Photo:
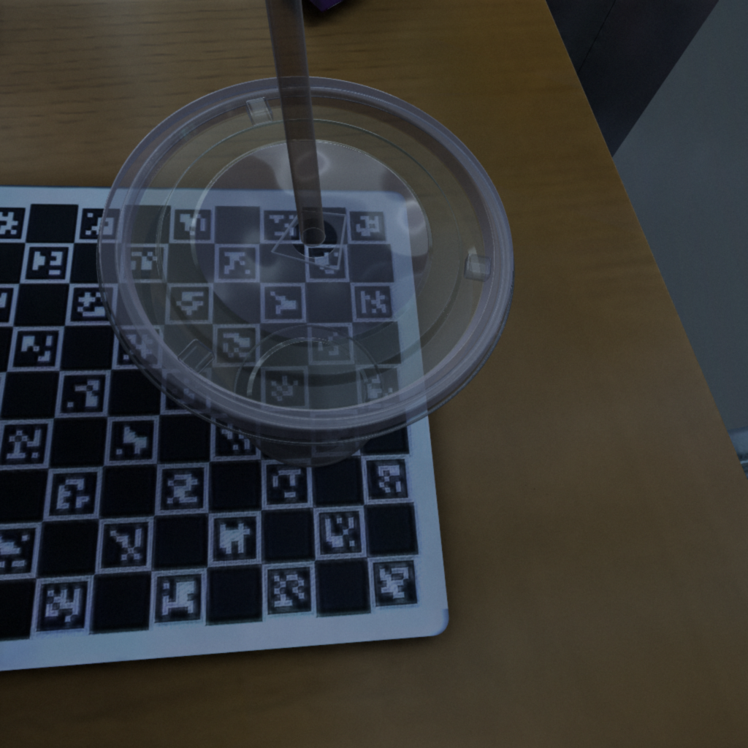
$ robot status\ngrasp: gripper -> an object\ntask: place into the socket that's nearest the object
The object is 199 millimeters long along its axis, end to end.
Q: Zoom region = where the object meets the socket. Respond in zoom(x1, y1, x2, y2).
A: zoom(170, 100, 350, 280)
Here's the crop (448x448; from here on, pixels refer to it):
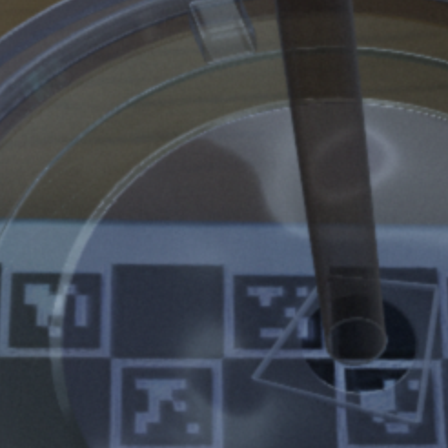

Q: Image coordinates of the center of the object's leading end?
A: [355, 342]

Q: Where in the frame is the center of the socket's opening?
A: [355, 352]

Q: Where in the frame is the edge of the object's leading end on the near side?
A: [354, 366]

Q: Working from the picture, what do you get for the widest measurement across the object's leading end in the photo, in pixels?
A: 63 px

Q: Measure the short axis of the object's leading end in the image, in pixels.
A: 47 px

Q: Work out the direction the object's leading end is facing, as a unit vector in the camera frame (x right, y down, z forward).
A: [0.00, 0.50, 0.87]

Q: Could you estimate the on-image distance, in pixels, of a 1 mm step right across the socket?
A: 10.4

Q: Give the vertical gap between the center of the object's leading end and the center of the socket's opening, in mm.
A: 1 mm

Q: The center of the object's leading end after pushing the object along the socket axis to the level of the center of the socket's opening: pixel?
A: [355, 350]

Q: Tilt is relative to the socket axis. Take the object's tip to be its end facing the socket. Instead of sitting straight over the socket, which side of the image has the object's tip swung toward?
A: Right

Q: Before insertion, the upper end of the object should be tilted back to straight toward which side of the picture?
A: Right

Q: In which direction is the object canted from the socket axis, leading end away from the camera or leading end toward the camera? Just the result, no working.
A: toward

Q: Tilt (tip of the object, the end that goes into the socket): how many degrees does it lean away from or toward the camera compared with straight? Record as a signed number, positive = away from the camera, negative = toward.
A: -8°
